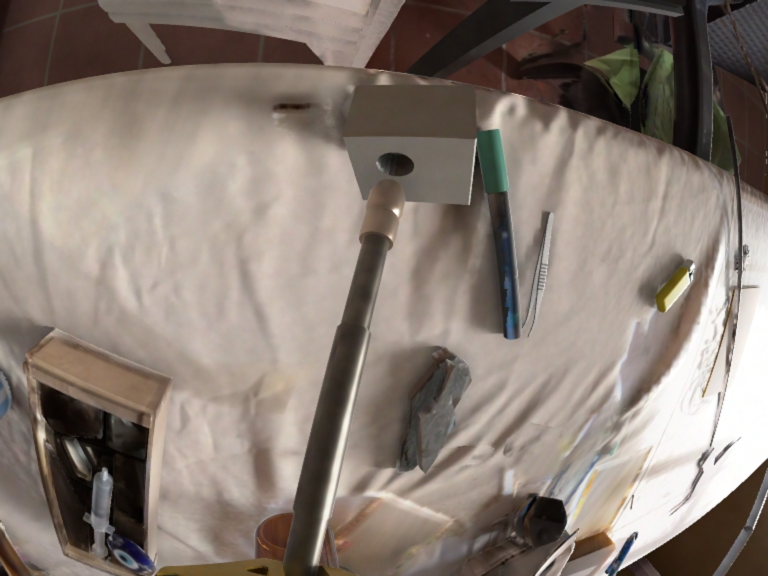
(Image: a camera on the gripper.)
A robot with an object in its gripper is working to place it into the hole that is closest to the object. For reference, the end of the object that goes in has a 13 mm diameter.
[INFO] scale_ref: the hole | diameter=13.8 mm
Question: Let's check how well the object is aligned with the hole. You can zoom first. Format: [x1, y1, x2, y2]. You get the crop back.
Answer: [270, 120, 480, 330]
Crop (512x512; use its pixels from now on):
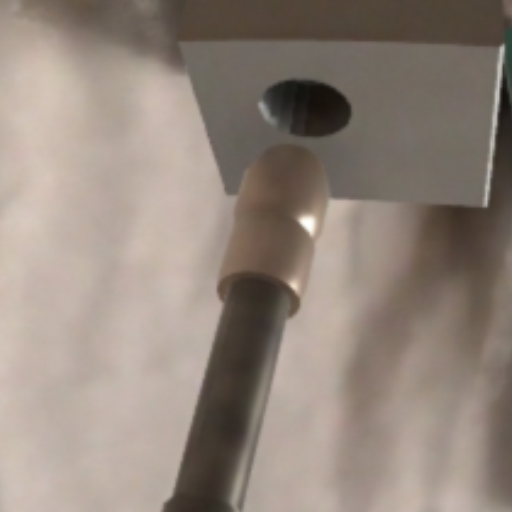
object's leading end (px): (292, 162)
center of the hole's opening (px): (305, 109)
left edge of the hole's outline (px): (259, 102)
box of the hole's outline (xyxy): [259, 79, 351, 137]
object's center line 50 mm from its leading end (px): (218, 458)
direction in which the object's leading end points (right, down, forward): [0.19, -0.87, 0.46]
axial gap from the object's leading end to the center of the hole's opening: 6 mm
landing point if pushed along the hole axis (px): (297, 130)

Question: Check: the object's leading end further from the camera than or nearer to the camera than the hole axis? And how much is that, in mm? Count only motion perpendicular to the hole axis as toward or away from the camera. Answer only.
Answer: further, 5 mm

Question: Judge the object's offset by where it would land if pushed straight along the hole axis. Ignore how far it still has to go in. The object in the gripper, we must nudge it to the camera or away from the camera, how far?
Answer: To the camera, 5 mm.

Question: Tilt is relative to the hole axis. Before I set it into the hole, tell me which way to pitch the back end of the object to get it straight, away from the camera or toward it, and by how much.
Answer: Away from the camera by 7°

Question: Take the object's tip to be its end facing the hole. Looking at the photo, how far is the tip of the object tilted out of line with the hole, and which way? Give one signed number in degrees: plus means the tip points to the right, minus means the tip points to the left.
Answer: 4°
